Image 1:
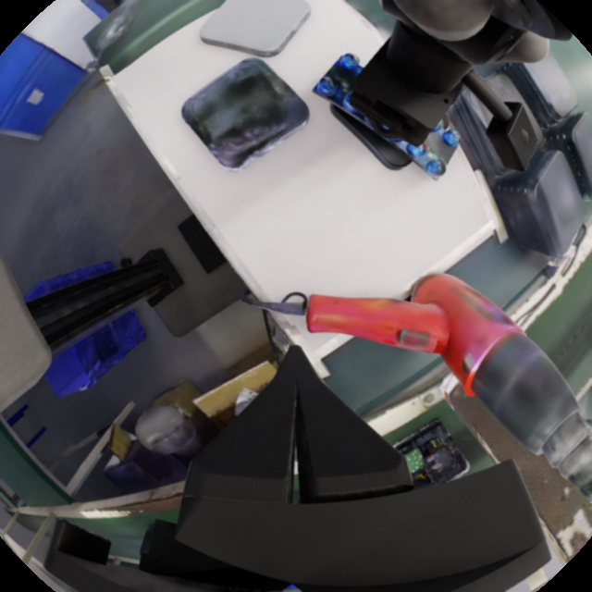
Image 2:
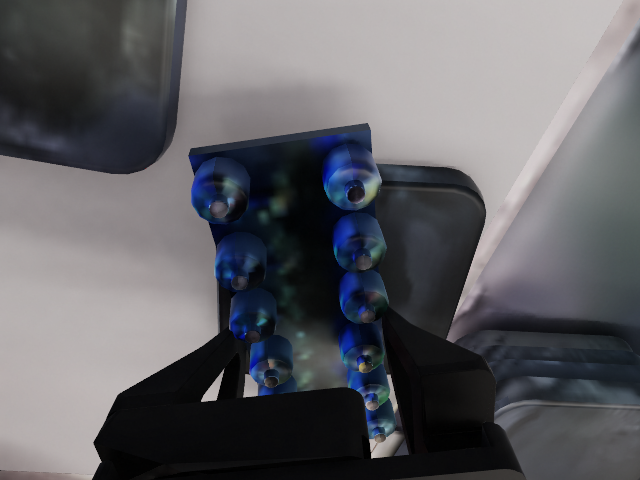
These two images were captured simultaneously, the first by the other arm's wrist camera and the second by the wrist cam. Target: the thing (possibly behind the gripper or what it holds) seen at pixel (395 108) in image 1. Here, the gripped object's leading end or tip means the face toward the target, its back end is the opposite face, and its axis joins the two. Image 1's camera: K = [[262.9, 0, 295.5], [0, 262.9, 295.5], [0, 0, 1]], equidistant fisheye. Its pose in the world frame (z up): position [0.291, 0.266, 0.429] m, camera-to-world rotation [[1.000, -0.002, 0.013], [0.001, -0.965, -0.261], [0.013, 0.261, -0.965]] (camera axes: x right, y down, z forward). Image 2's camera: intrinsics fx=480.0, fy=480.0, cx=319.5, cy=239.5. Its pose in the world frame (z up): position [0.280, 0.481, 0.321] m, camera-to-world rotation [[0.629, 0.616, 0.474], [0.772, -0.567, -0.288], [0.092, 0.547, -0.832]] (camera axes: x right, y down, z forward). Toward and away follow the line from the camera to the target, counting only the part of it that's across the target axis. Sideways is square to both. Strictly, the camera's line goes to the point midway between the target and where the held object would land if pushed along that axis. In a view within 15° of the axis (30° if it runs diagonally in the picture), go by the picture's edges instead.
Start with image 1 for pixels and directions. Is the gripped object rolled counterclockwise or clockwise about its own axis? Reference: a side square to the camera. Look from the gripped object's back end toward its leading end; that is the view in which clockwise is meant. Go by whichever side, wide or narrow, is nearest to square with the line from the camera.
counterclockwise
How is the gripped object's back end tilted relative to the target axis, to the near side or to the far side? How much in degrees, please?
0 degrees
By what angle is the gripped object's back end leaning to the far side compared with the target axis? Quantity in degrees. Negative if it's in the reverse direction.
0
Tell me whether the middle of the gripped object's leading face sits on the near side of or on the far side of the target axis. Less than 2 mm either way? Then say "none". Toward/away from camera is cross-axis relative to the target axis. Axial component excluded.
near side
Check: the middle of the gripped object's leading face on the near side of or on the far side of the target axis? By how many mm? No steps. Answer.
near side, 17.0 mm
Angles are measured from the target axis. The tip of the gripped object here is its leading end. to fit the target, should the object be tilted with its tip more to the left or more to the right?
right
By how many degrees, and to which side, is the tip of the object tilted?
2° to the left
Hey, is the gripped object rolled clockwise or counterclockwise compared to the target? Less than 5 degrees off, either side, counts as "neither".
counterclockwise
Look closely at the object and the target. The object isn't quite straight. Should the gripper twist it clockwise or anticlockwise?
clockwise
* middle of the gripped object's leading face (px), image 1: [391, 115]
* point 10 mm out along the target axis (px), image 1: [398, 105]
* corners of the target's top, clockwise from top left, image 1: [325, 101], [388, 56], [454, 122], [399, 174]
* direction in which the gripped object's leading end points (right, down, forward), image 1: [-0.04, -0.29, 0.96]
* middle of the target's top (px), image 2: [344, 292]
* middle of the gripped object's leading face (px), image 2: [309, 309]
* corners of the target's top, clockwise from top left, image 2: [215, 172], [499, 186], [436, 376], [220, 377]
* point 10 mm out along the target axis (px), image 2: [347, 306]
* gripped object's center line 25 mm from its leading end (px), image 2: [314, 352]
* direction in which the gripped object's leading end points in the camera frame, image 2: [-0.09, -0.58, 0.81]
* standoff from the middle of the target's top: 8.9 mm
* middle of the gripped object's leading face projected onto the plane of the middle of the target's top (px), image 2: [308, 296]
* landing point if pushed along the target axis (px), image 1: [388, 118]
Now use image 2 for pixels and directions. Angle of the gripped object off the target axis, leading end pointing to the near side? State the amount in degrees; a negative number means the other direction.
2
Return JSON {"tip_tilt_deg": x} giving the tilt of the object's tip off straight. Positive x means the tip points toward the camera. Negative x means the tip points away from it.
{"tip_tilt_deg": 2}
